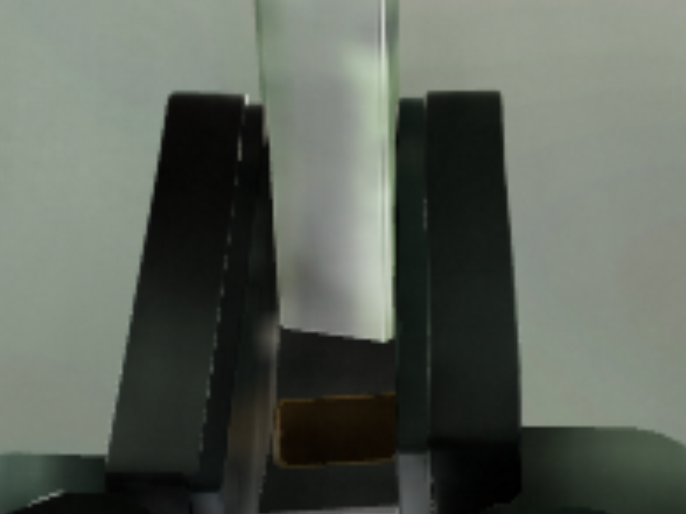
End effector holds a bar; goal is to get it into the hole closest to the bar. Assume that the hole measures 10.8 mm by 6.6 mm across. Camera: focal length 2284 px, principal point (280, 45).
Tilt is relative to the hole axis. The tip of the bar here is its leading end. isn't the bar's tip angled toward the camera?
no
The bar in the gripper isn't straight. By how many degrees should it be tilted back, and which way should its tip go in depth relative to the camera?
2°, tip toward the camera
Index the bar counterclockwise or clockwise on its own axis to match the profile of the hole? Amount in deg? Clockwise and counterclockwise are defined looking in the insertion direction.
Counterclockwise, 15 deg
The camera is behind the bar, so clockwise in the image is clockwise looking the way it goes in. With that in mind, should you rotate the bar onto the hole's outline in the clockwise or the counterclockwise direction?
Rotate it in the counterclockwise direction.
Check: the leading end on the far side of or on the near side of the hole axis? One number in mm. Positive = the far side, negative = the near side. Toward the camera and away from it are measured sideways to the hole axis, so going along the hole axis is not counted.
2
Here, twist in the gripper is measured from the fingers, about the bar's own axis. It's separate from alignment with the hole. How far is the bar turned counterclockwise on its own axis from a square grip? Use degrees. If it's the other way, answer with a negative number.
-11
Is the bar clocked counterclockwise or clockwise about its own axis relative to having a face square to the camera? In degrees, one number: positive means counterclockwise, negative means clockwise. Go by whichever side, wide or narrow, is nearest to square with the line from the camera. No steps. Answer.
-13
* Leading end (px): (340, 314)
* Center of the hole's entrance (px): (348, 429)
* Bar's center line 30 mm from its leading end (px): (326, 3)
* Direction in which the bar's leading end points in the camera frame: [0.05, 0.77, 0.63]
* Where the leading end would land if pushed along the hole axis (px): (344, 408)
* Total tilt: 2 deg
